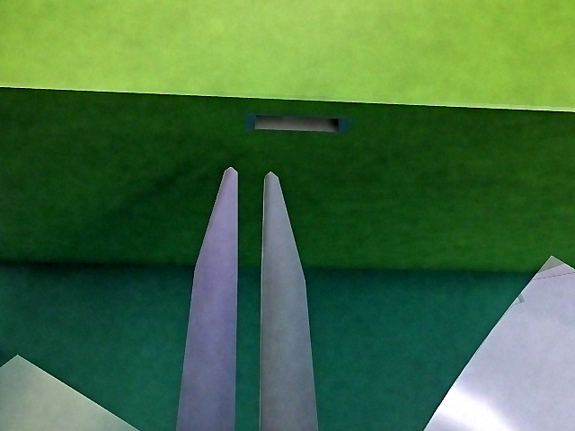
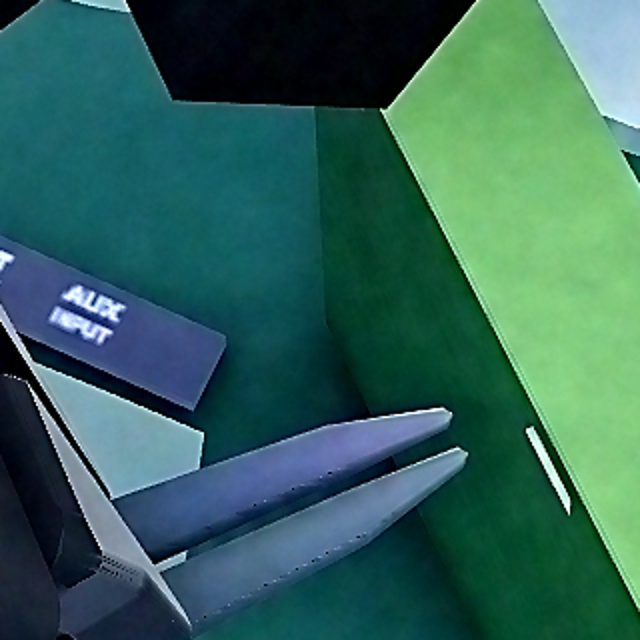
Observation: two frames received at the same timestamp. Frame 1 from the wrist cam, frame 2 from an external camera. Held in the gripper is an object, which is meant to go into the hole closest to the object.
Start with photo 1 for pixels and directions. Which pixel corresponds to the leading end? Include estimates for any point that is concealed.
[250, 167]
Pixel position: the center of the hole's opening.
[298, 123]
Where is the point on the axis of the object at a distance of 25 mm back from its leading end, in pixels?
[247, 358]
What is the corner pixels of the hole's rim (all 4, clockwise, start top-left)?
[256, 115], [343, 118], [338, 132], [254, 128]
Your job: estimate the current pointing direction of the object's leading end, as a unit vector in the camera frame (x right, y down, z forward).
[0.00, -0.97, 0.25]
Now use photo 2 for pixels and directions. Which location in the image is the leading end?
[461, 432]
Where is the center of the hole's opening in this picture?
[547, 464]
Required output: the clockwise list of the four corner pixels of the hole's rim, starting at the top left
[526, 413], [570, 499], [569, 515], [525, 429]
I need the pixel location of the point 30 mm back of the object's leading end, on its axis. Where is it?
[224, 537]
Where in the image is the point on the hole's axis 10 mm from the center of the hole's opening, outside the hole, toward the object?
[469, 496]
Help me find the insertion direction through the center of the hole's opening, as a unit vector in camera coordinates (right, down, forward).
[0.90, -0.35, 0.25]
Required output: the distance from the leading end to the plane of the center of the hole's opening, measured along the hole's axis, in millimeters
8 mm
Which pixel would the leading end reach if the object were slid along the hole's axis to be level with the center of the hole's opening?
[523, 407]
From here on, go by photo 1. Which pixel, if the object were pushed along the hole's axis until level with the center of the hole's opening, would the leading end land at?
[251, 114]
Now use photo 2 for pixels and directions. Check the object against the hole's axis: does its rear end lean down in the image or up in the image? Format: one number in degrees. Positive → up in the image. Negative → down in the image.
-2
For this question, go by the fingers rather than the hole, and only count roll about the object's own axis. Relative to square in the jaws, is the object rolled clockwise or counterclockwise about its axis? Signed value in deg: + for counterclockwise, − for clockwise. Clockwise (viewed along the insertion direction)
-1
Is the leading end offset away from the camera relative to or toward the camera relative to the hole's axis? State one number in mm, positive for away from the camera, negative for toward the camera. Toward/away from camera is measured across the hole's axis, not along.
0
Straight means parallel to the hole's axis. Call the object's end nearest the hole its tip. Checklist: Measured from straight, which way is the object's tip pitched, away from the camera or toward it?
The tip is pitched 3° toward the camera.
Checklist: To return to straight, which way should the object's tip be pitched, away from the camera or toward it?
The tip should be pitched 3° away from the camera.
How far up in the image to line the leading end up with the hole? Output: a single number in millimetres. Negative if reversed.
-7
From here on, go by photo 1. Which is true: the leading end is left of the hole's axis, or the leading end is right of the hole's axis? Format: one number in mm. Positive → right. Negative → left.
-7
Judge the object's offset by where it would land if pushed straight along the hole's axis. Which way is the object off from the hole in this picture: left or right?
left
